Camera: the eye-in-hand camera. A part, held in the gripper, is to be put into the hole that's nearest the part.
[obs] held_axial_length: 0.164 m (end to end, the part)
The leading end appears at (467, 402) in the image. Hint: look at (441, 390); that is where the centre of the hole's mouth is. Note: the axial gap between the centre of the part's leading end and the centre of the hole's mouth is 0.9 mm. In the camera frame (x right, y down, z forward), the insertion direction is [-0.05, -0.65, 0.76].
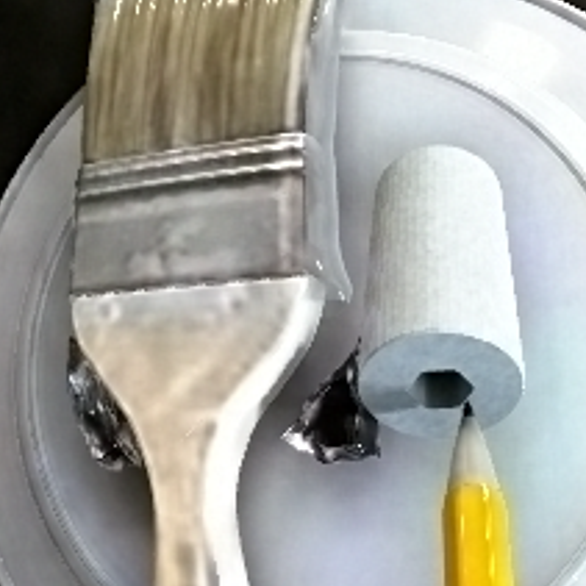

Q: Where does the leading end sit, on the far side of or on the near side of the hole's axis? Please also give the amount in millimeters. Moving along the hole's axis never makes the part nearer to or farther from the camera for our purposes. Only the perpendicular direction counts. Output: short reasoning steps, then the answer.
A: Leading end at (467, 402), hole at (441, 390)
Gap along the axis ≈ 0.9 mm
Pushed straight in, it lands at (467, 396)
Its miss has a component of 7.8 px to the far side
Scale that way ≈ 4.9 px/mm
Offset = 7.8 / 4.9 = 1.6 mm
Final answer: far side, 1.6 mm

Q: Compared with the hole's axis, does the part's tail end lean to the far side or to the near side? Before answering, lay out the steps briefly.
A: If it were straight, the part would be seen about 51° from end-on
It's seen about 57° from end-on
Its tail end leans 57 - 51 = 6° to the far side, so its leading end points to the near side
Final answer: far side
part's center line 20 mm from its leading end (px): (475, 546)
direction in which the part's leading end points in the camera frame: [-0.06, -0.72, 0.69]
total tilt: 6°
